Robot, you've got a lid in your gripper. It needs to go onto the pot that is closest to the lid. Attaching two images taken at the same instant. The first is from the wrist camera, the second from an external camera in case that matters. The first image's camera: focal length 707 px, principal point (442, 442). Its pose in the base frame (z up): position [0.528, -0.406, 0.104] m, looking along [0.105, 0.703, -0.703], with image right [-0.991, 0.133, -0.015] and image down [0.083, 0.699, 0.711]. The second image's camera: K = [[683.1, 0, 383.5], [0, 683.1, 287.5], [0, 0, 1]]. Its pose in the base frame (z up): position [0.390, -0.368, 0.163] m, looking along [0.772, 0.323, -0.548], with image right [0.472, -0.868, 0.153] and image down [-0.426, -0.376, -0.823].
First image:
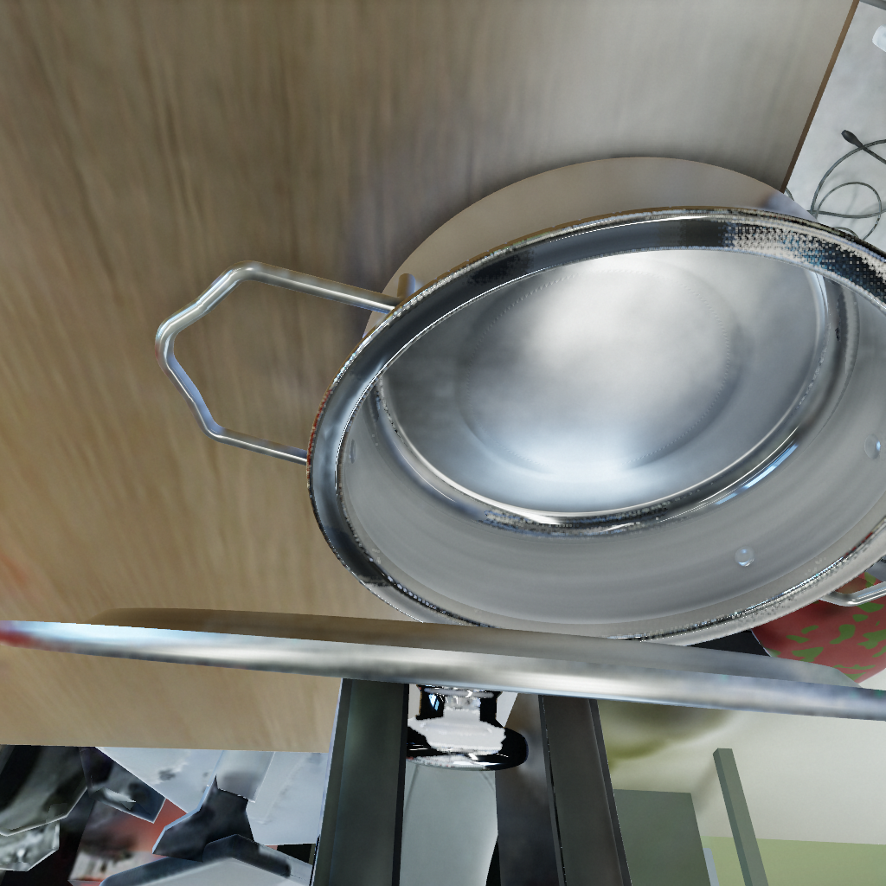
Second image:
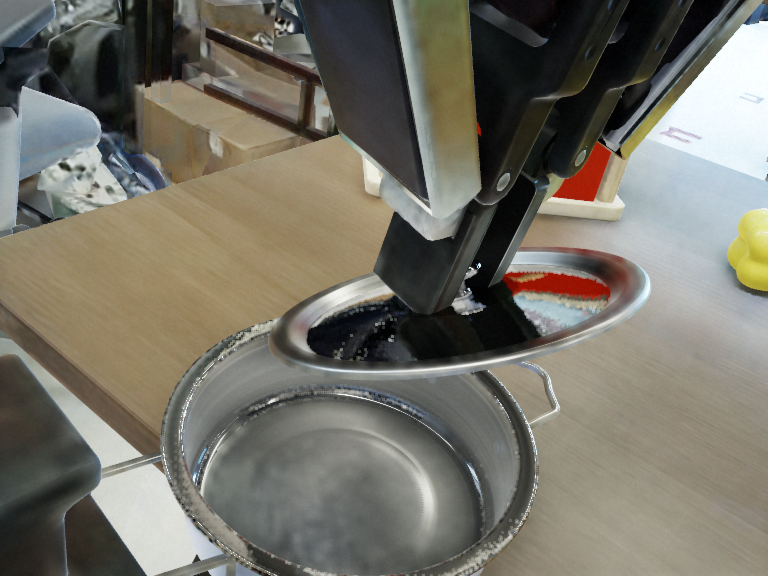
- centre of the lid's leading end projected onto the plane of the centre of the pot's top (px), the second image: (432, 391)
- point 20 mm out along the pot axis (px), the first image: (644, 615)
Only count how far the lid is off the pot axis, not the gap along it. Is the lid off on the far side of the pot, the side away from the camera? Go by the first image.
No
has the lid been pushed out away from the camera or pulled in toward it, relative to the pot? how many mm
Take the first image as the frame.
pulled in toward the camera, 13 mm
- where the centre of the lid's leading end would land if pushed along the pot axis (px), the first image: (461, 467)
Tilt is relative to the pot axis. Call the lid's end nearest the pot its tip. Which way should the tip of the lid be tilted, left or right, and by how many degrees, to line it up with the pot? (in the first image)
Left, 8 degrees
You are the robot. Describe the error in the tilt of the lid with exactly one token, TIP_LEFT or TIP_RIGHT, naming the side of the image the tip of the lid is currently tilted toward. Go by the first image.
TIP_RIGHT
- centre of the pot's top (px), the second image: (355, 422)
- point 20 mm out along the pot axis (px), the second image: (366, 365)
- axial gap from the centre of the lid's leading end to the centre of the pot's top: 30 mm
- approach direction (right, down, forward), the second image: [-0.15, 0.82, 0.55]
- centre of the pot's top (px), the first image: (620, 504)
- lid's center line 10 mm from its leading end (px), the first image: (455, 735)
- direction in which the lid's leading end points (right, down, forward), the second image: [0.18, 0.95, 0.25]
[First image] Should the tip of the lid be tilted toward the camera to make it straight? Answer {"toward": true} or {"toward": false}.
{"toward": false}
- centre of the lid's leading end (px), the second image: (453, 308)
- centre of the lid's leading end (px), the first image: (461, 647)
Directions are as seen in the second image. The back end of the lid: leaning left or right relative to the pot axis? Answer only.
left
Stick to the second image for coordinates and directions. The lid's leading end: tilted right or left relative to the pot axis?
right
